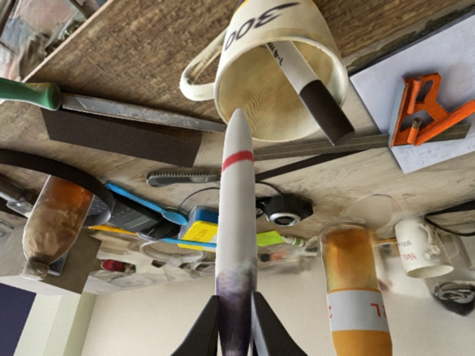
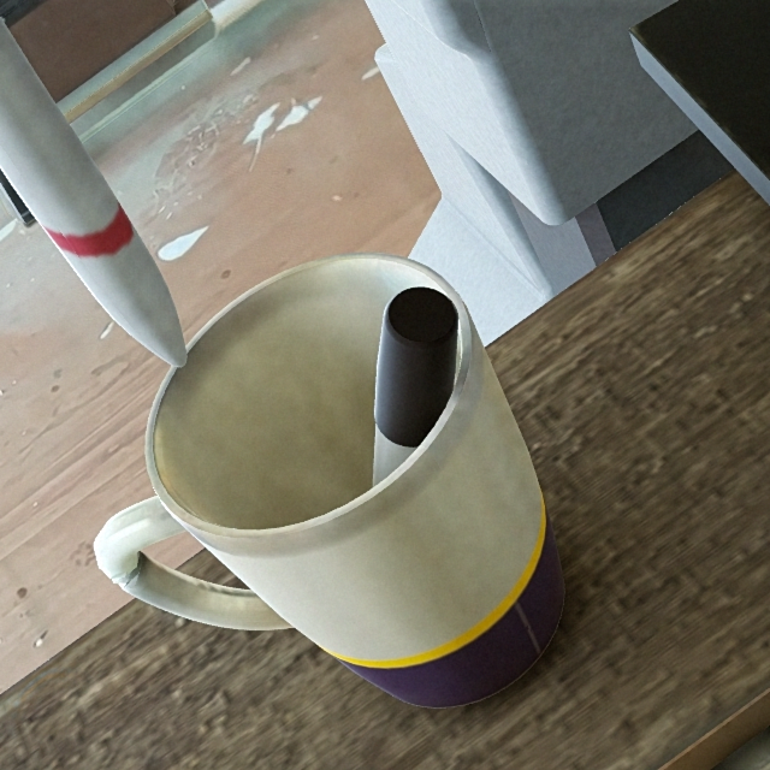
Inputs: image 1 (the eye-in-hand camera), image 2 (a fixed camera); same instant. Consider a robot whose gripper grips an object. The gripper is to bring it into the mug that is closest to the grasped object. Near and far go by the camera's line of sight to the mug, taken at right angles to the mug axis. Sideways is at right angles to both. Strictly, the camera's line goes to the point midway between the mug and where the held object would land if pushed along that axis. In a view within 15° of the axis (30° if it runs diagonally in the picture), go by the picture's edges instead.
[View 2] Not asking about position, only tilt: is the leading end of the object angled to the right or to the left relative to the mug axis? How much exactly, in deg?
left, 3°
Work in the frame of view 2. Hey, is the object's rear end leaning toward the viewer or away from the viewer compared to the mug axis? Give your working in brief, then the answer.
If it were straight, the object would be seen about 51° from end-on
It's seen about 55° from end-on
Its rear end leans 55 - 51 = 4° away from the viewer, so its leading end points toward the viewer
=> away
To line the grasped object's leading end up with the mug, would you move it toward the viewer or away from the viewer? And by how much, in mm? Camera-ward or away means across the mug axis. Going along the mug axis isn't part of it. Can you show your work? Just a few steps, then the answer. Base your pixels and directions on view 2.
View 2: leading end at (183, 365), mug at (303, 387)
View 1: leading end at (239, 108), mug at (278, 98)
Let g be the gap along the axis, d the offset away from view 2's camera, and s the offset to the right in view 2
s ≈ -19.8 mm
In view 2 it looks 20.3 mm out along the axis: 0.74 g + 0.68 d + 0.03 s = 20.3
In view 1 it looks 3.0 mm out along the axis: 0.66 g - 0.69 d - 0.3 s = 3.0
Solving: g = 12.9 mm, d = 16.6 mm
=> toward, 16.6 mm
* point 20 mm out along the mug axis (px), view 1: (281, 120)
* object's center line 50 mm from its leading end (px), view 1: (237, 171)
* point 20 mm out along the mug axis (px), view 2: (266, 334)
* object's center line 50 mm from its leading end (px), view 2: (77, 207)
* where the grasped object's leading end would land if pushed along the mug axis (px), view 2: (208, 398)
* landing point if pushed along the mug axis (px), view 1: (239, 94)
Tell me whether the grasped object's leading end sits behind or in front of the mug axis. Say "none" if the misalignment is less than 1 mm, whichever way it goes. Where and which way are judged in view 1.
in front
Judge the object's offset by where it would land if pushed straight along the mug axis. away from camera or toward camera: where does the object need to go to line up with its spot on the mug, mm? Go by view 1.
away from camera, 5.1 mm
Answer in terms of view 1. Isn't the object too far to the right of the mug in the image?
No
